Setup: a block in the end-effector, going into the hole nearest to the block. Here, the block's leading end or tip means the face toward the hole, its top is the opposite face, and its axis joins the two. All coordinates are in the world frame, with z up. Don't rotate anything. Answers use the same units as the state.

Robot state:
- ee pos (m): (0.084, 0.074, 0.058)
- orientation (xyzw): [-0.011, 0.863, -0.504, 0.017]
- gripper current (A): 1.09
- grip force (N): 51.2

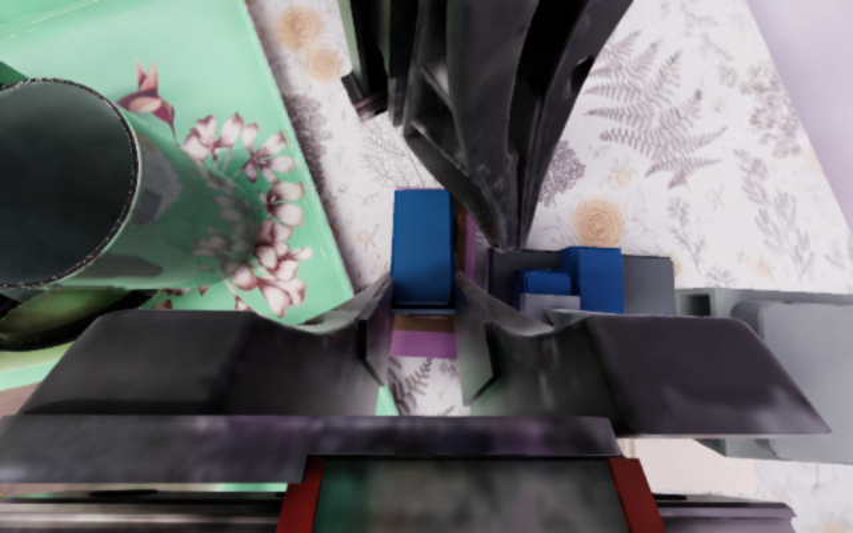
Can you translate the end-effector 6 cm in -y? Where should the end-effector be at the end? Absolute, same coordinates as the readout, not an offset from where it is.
(0.084, 0.014, 0.058)
